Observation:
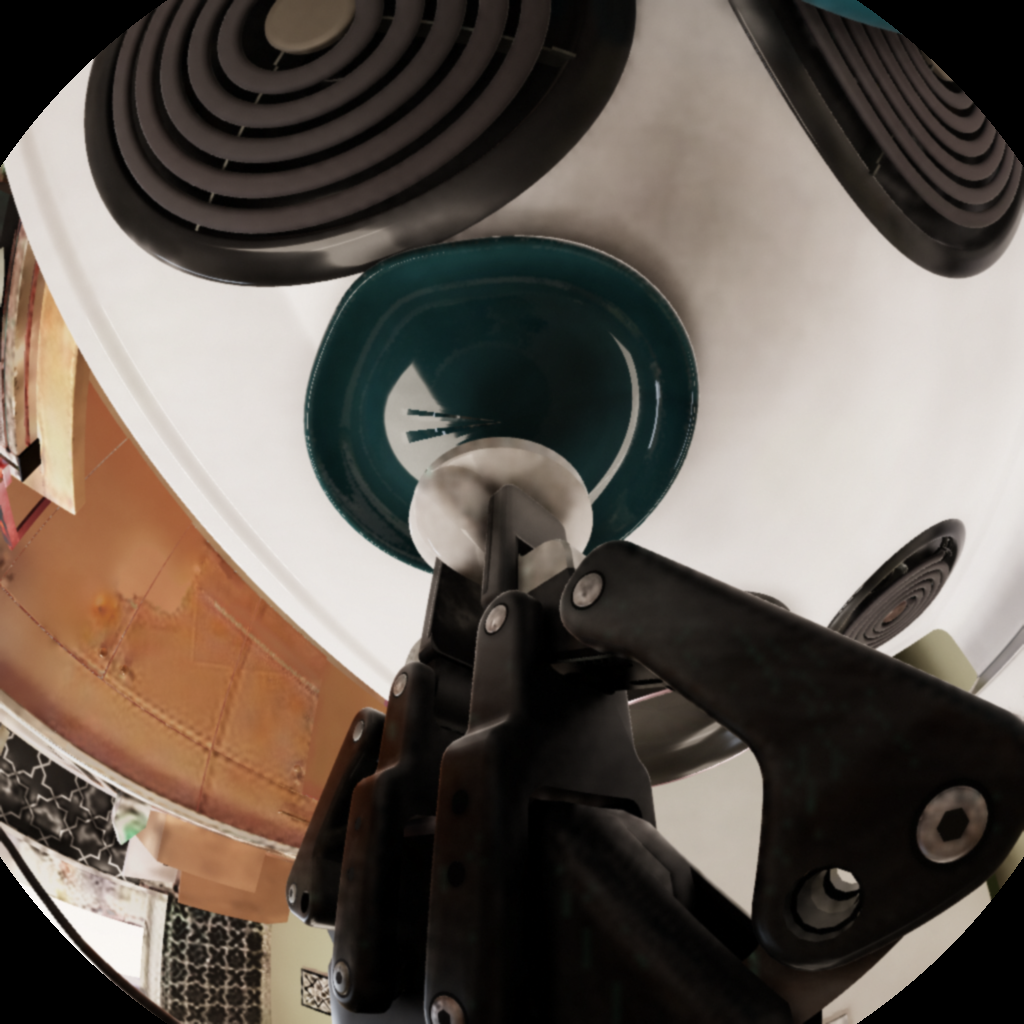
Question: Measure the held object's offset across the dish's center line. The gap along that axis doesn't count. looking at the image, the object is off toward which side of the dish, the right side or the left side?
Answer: the left side
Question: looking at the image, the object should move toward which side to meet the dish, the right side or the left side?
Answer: the right side
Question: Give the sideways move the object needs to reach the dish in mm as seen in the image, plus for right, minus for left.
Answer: +3.7 mm
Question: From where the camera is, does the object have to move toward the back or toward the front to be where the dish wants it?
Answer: front
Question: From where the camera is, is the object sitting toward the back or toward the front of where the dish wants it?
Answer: back
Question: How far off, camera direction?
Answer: 11.9 mm too far from the camera.
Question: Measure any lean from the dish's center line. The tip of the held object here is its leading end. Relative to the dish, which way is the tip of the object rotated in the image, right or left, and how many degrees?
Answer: Right, 2.6 degrees
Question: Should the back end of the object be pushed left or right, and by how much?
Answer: Right, 2.6°
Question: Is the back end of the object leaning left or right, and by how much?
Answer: Left, 2.6°
